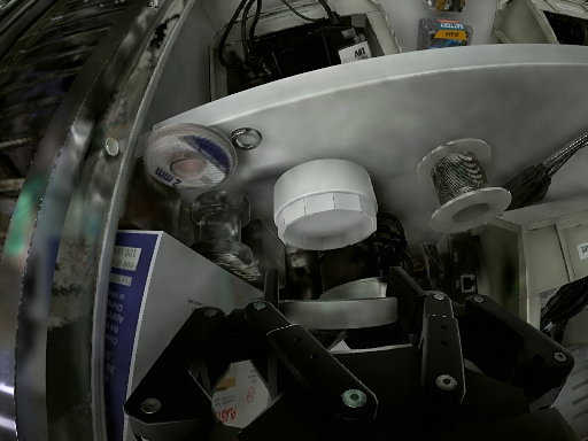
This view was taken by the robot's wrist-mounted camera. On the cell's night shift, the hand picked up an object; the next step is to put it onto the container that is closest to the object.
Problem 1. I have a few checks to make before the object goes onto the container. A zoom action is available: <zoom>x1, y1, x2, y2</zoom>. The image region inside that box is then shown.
<zoom>230, 160, 450, 380</zoom>
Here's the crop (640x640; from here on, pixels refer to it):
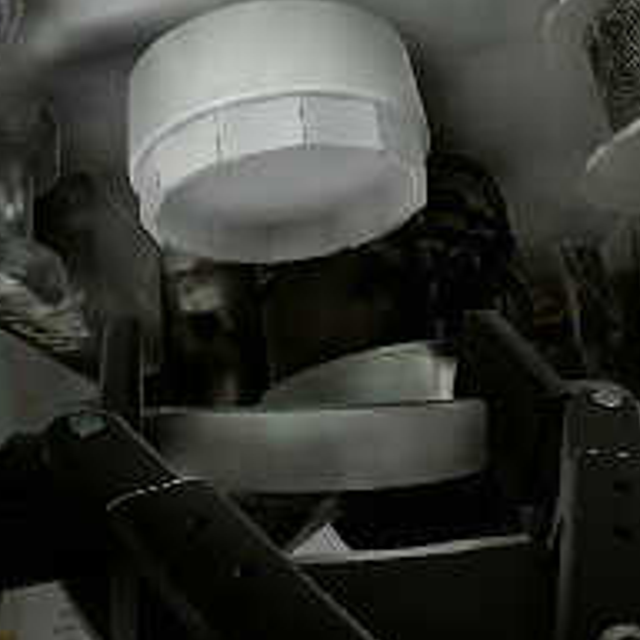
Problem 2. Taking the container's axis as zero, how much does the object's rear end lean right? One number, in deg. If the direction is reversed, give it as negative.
-5
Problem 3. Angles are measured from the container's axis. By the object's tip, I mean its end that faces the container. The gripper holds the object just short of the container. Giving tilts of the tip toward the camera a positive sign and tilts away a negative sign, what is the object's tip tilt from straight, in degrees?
+12°
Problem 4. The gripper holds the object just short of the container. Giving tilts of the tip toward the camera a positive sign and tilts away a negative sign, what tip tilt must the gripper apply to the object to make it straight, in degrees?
-12°
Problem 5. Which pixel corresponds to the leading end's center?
(309, 405)
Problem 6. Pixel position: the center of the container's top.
(287, 213)
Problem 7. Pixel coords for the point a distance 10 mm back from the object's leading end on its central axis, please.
(310, 460)
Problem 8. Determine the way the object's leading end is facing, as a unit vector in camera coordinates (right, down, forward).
[-0.01, -0.97, 0.24]
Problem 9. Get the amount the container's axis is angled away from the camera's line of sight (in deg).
67
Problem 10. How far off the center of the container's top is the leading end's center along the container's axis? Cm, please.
3.86 cm
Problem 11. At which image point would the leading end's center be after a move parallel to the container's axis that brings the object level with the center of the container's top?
(286, 212)
